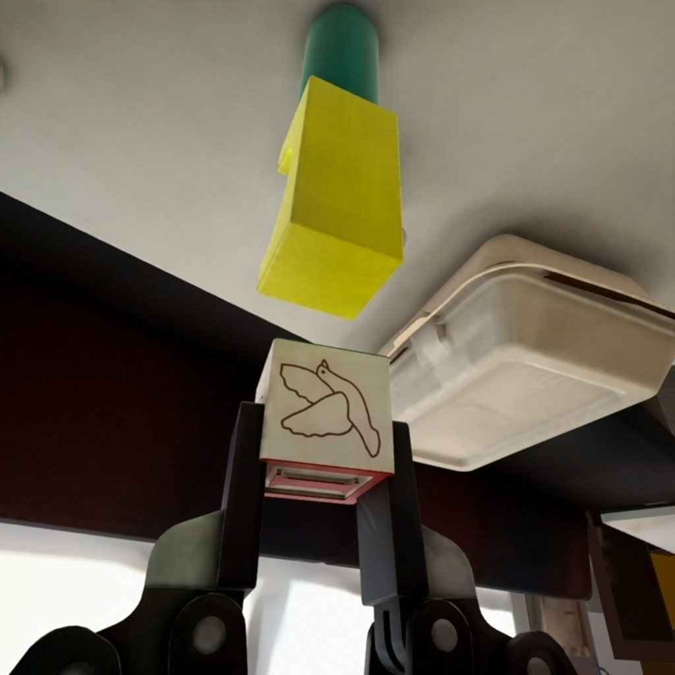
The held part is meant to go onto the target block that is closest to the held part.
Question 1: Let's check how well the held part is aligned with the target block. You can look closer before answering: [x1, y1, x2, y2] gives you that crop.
[120, 200, 510, 590]
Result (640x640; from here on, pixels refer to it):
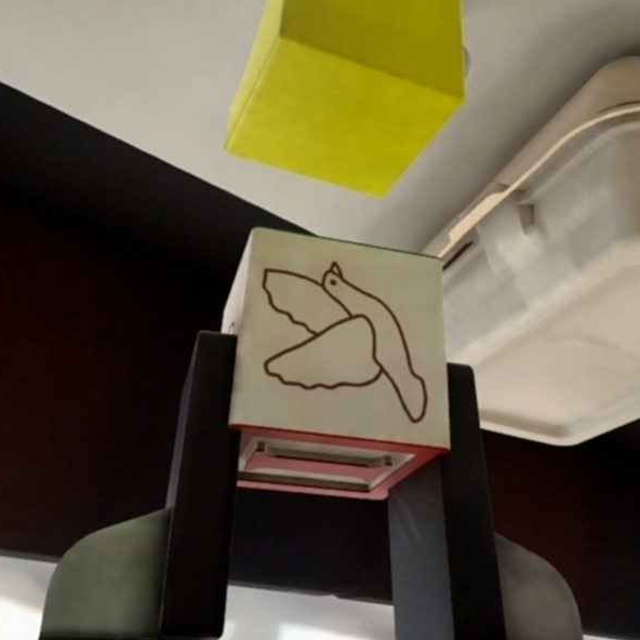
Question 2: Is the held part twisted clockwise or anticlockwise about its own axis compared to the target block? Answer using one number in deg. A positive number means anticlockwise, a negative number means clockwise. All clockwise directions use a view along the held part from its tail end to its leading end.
7
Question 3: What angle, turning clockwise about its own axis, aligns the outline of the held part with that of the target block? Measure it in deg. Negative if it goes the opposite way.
7
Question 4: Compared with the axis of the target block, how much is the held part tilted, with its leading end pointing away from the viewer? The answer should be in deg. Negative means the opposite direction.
1
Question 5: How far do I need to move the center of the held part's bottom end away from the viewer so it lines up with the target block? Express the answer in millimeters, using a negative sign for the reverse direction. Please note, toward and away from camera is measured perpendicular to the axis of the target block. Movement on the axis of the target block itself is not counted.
-20
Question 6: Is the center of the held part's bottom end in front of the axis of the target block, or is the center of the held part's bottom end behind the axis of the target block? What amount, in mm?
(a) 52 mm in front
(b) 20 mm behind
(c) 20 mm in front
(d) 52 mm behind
b
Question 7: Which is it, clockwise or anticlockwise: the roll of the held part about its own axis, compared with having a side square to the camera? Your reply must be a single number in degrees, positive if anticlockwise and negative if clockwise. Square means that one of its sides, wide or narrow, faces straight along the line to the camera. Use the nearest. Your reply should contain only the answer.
-13
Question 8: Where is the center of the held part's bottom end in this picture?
(326, 285)
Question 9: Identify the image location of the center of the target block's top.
(337, 129)
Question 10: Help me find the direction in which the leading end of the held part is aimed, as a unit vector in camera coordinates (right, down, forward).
[0.02, -0.84, 0.54]
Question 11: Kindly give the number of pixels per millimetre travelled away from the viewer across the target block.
4.1
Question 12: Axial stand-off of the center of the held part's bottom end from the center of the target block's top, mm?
17 mm
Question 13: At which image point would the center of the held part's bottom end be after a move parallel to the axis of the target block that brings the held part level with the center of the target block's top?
(332, 199)
